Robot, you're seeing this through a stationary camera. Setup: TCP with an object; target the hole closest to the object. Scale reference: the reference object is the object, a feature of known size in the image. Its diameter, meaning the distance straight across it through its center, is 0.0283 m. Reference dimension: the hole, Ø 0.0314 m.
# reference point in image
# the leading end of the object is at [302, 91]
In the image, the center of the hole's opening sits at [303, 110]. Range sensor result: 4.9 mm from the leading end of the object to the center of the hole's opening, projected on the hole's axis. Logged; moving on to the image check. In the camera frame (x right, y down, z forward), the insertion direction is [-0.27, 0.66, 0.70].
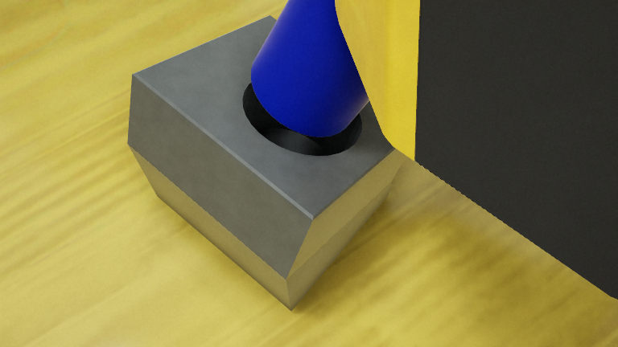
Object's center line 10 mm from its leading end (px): [320, 65]
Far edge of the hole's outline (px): [315, 76]
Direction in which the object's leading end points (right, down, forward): [-0.45, 0.51, 0.73]
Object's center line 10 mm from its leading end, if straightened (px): [313, 59]
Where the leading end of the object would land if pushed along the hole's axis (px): [297, 106]
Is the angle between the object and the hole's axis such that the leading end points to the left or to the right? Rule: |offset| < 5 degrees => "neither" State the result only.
Left
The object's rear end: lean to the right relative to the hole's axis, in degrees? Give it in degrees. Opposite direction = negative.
+12.3
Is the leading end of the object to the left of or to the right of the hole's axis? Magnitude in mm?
1.9 mm left
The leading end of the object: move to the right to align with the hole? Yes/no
Yes
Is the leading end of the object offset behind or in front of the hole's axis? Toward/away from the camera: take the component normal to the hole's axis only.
Behind
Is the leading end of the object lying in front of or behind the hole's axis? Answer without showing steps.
Behind
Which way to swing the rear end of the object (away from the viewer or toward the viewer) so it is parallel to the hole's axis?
Away
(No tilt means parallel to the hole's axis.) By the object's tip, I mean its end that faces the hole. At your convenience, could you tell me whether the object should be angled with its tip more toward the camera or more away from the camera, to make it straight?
Toward
